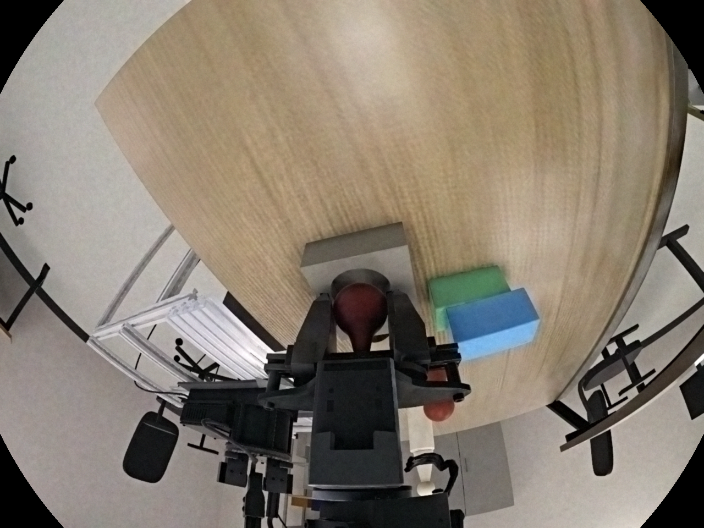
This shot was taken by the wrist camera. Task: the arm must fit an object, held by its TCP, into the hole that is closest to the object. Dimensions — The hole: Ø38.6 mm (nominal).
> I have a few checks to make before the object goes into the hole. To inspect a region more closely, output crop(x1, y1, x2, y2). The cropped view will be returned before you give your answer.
crop(280, 250, 420, 390)
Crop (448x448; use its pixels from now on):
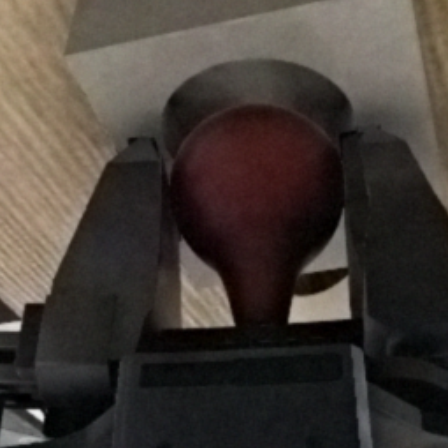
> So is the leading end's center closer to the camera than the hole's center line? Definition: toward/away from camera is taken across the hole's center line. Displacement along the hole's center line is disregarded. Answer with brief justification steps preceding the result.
Leading end at (256, 156), hole at (258, 131)
Gap along the axis ≈ 4.9 mm
Pushed straight in, it lands at (256, 137)
Its miss has a component of 6.1 px farther from the camera
Scale that way ≈ 3.44 px/mm
Offset = 6.1 / 3.44 = 1.8 mm
=> no
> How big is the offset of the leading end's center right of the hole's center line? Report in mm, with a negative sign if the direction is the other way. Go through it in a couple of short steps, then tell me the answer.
Leading end at (256, 156), hole at (258, 131)
Gap along the axis ≈ 4.9 mm
Pushed straight in, it lands at (256, 137)
Its miss has a component of 1.7 px left
Scale that way ≈ 5.04 px/mm
Offset = 1.7 / 5.04 = 0.3 mm
=> -0.3
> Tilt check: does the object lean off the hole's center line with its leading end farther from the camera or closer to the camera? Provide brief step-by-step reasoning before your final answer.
If it were straight, the object would be seen about 48° from end-on
It's seen about 45° from end-on
Its tail end leans 48 - 45 = 3° closer to the camera, so its leading end points farther from the camera
=> farther
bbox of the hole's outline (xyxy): [160, 58, 355, 193]
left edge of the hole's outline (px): (160, 131)
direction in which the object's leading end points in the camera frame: [0.00, -0.61, 0.79]
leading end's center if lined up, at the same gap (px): (258, 149)
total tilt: 3°
